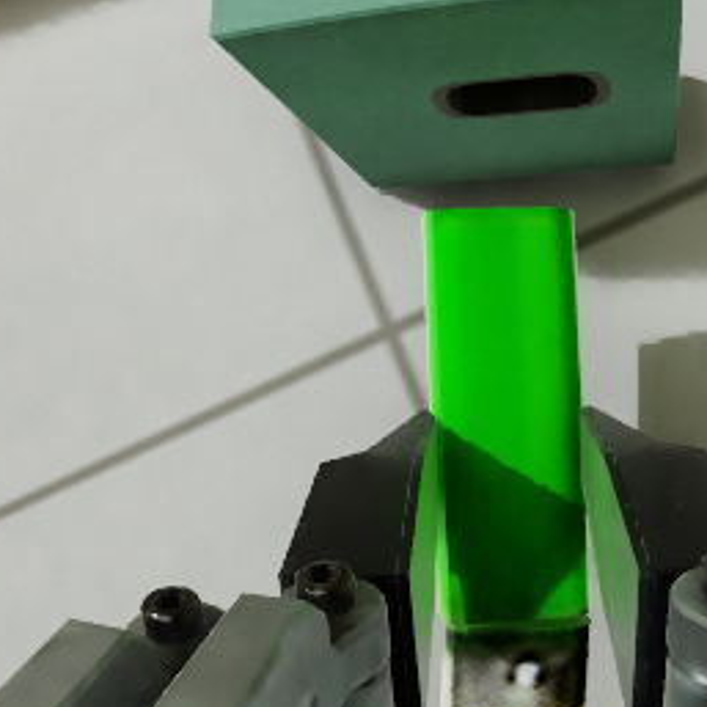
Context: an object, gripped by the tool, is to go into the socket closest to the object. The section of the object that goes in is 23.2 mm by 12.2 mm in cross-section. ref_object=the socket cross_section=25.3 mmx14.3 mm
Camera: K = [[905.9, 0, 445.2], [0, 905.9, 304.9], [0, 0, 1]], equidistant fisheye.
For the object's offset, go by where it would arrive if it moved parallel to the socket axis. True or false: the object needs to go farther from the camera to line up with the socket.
True

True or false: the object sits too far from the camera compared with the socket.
False

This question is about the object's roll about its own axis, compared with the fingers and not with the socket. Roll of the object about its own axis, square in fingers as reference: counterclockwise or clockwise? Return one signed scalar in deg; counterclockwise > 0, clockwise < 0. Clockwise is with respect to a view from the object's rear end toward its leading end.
-8

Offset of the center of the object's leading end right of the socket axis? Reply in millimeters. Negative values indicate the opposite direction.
-4.7

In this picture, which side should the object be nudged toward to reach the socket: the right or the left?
It should be nudged toward the right.

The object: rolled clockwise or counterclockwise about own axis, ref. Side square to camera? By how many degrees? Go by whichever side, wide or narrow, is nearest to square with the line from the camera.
clockwise, 9°

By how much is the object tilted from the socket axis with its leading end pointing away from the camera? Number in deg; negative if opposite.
-6

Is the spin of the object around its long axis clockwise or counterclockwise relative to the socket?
clockwise
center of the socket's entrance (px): (521, 96)
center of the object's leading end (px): (497, 214)
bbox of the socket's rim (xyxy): [446, 74, 597, 115]
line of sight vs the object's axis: 80°
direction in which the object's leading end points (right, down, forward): [-0.03, -1.00, 0.07]
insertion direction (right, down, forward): [-0.02, -0.99, 0.17]

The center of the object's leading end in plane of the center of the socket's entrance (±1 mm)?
no
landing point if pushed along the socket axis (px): (492, 82)
